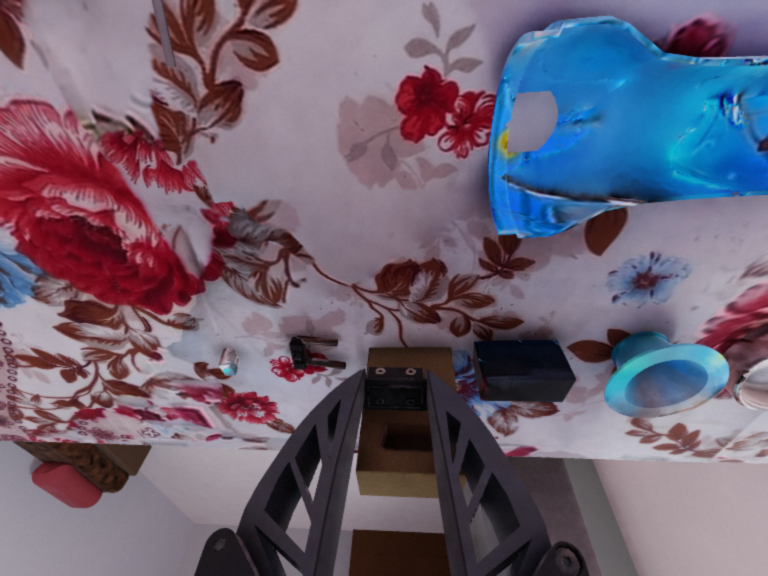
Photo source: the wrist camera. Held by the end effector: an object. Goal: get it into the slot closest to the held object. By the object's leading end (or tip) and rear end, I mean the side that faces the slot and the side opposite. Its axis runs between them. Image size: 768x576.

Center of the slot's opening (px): [411, 437]
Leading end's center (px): [395, 402]
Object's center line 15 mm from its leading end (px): [395, 373]
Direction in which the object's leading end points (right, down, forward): [0.02, 0.91, 0.42]
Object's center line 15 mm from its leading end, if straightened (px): [395, 380]
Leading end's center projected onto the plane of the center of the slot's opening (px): [396, 428]
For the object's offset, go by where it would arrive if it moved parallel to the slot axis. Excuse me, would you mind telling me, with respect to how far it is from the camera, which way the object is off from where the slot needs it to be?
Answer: Too far from the camera
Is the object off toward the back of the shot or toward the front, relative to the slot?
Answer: Toward the back
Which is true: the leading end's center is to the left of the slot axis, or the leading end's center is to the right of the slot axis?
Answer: Left
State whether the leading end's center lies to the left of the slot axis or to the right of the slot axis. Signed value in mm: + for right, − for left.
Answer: -6.8
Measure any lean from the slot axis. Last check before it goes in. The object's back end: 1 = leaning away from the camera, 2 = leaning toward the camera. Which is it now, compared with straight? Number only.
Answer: 1
